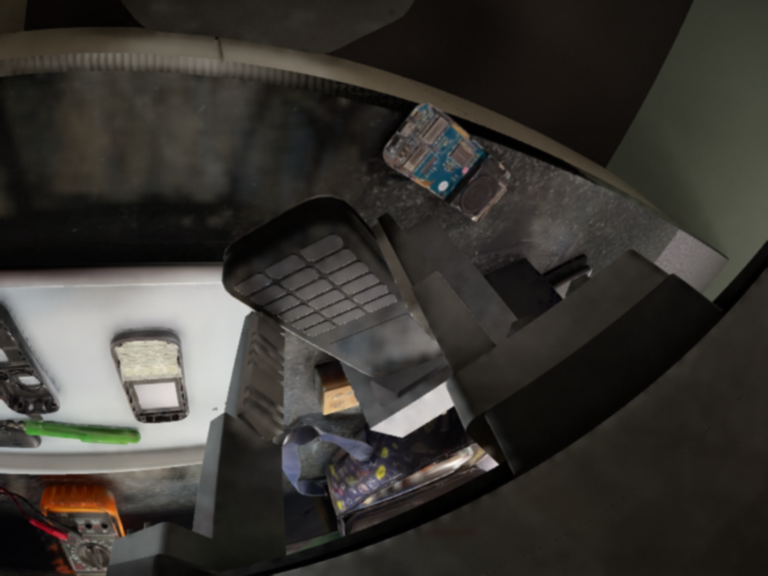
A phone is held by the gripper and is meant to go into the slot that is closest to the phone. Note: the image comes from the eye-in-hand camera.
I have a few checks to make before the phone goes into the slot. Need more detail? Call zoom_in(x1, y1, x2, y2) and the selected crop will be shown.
zoom_in(200, 200, 530, 530)
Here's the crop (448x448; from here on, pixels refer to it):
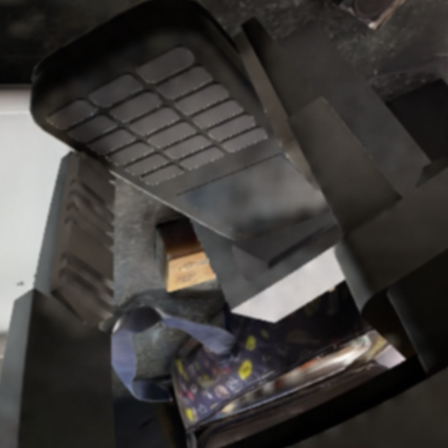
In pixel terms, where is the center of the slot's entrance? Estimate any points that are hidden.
(290, 230)
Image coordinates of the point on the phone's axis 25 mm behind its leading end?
(260, 185)
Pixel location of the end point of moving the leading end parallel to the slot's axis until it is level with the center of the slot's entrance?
(292, 211)
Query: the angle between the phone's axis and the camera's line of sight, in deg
27.7 deg
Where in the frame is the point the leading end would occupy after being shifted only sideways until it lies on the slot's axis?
(288, 228)
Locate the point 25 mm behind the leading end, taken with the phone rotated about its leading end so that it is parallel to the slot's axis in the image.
(261, 185)
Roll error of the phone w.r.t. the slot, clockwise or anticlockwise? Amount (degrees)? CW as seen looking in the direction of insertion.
clockwise, 16.1 deg
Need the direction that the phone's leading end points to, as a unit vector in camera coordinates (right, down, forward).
[0.43, 0.44, 0.79]
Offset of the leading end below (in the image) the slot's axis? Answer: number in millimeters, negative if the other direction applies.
-7
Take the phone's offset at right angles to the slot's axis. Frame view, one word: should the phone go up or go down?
down
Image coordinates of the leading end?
(290, 208)
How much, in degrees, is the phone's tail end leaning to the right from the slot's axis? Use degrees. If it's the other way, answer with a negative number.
-0.8
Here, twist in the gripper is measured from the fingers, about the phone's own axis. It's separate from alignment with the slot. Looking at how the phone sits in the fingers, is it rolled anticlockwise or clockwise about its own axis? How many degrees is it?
clockwise, 13.8 deg
